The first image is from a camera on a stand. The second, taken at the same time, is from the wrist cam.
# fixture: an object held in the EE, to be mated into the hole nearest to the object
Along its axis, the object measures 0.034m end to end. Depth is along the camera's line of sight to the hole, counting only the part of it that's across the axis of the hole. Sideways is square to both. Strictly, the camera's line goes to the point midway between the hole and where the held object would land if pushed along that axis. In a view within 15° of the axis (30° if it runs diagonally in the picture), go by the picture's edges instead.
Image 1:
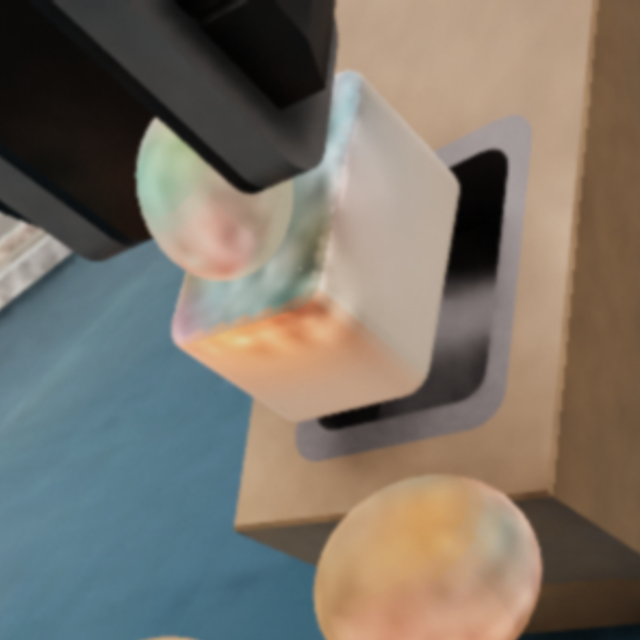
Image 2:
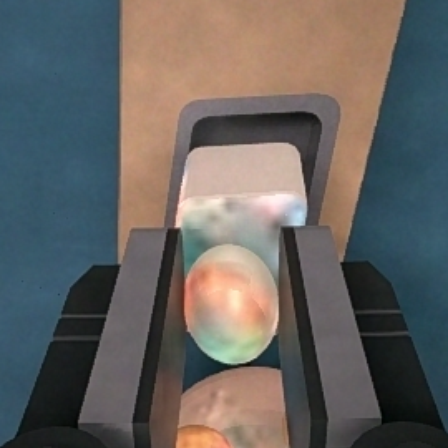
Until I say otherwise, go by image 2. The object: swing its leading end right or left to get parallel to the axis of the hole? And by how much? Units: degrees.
0°
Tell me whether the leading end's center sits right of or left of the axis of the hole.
Left
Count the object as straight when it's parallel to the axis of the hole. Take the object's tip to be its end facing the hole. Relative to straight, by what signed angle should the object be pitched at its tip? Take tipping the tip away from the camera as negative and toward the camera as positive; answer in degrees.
+4°
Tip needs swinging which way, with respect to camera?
Toward the camera.
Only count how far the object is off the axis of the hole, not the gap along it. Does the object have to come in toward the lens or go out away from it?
in
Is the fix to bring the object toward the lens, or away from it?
Toward the lens, 3 mm.
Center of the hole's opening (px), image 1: [408, 292]
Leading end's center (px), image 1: [374, 305]
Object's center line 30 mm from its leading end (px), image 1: [187, 146]
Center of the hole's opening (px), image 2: [245, 183]
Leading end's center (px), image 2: [233, 206]
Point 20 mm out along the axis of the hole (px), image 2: [245, 251]
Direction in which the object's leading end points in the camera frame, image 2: [0.01, -0.48, 0.88]
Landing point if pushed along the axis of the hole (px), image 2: [233, 195]
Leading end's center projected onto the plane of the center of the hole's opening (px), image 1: [392, 318]
